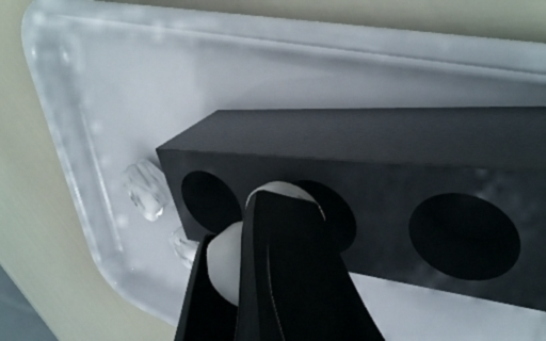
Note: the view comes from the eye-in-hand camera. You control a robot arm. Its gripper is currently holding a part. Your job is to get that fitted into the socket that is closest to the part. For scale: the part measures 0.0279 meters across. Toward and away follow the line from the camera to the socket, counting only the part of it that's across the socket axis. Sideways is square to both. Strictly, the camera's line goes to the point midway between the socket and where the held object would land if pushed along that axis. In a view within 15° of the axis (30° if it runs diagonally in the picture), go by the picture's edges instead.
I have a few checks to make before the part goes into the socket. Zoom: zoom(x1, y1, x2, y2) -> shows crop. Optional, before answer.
zoom(180, 120, 390, 330)
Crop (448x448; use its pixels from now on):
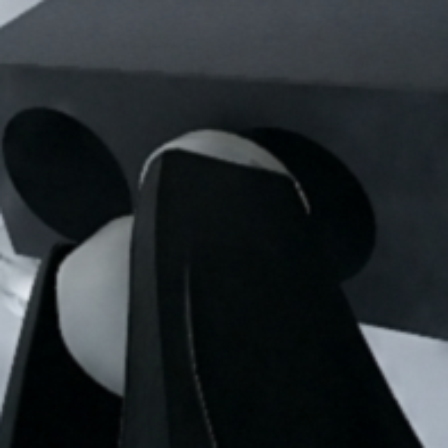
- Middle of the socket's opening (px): (287, 209)
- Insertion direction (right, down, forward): [0.51, -0.47, 0.72]

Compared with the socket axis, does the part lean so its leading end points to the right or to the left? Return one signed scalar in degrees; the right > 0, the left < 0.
-3

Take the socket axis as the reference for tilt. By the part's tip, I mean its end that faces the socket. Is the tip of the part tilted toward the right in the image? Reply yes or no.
no
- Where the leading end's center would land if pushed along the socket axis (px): (243, 190)
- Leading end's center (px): (231, 202)
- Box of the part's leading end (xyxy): [156, 128, 312, 271]
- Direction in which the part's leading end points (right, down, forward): [0.47, -0.51, 0.72]
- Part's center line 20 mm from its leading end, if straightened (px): (161, 280)
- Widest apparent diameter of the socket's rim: 189 px
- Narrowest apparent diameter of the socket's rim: 133 px
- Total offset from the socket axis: 7.8 mm
